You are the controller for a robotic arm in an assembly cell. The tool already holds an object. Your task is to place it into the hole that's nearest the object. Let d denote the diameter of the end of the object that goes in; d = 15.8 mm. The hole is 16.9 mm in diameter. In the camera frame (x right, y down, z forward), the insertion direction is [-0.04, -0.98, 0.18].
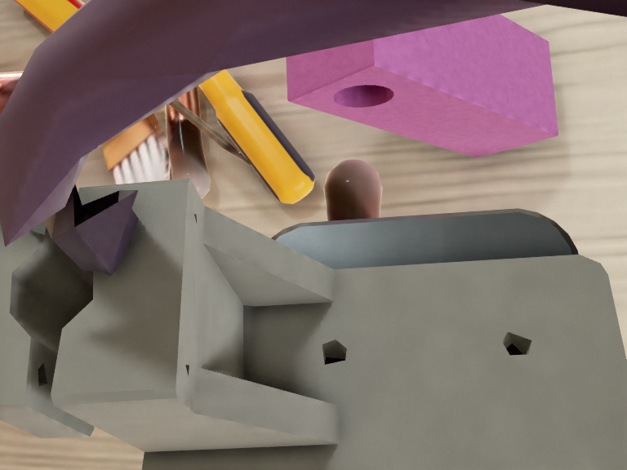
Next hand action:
Swing the object's tail end 7.0 degrees away from the camera, pivoting on its leading end. Shift the object 4.2 mm right. Then push it straight in.

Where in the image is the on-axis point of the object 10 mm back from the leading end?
(353, 195)

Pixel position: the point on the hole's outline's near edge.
(363, 85)

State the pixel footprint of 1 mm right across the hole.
3.6

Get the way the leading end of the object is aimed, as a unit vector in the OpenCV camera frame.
[-0.04, -0.95, 0.30]

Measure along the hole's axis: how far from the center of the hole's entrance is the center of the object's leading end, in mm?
18.3 mm

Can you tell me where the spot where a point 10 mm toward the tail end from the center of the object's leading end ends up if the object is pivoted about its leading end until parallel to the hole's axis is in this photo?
(353, 197)

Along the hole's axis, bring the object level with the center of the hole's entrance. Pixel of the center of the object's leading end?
(348, 97)
